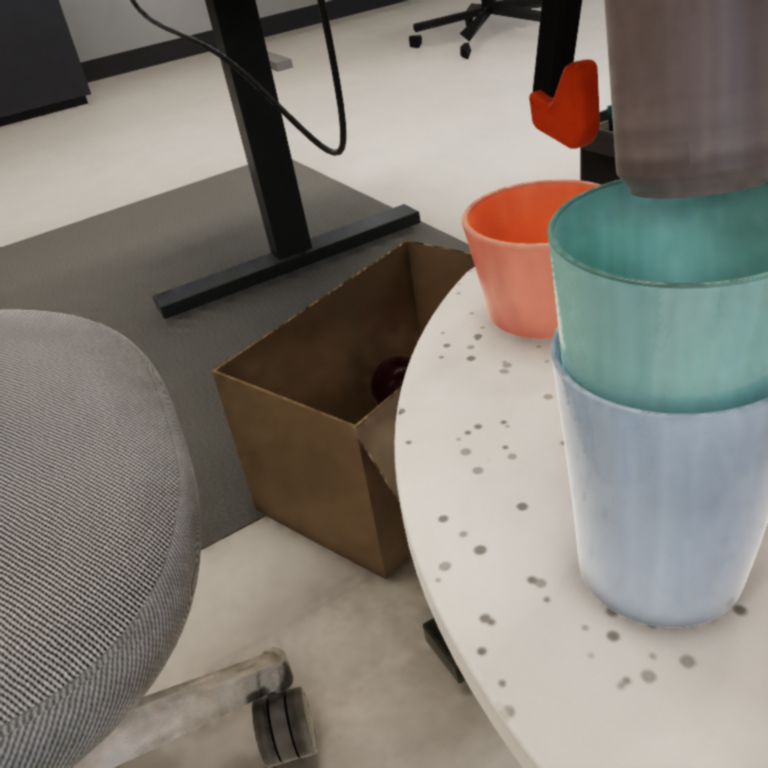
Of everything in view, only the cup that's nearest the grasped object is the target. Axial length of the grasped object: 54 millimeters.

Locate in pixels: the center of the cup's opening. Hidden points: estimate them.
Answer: (681, 222)

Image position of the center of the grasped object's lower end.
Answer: (700, 183)

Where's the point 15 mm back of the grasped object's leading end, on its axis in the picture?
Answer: (698, 92)

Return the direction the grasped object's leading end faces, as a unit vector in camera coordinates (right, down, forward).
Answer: [0.18, 0.92, 0.36]

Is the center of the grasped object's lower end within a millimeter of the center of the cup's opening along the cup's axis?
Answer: no

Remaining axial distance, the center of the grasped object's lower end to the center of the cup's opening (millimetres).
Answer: 7.9 mm

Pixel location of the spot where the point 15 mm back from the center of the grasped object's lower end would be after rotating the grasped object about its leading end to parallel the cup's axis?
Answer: (708, 95)

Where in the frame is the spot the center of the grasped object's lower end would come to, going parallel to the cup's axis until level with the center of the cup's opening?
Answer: (697, 225)

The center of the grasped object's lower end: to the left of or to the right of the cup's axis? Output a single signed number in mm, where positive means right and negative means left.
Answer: 2.7

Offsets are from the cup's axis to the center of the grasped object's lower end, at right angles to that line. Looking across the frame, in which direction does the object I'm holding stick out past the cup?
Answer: To the right.

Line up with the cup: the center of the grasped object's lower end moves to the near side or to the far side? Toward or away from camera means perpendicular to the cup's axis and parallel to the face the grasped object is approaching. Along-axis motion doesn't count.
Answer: far side

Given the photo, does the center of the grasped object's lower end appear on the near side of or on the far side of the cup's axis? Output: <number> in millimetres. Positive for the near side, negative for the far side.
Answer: 1.1

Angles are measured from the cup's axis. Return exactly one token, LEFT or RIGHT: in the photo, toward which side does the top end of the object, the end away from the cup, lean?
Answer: LEFT

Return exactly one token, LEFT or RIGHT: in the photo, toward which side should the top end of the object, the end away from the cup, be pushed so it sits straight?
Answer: RIGHT

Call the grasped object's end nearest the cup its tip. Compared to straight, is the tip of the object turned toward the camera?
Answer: Yes

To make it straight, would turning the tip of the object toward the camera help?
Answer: No
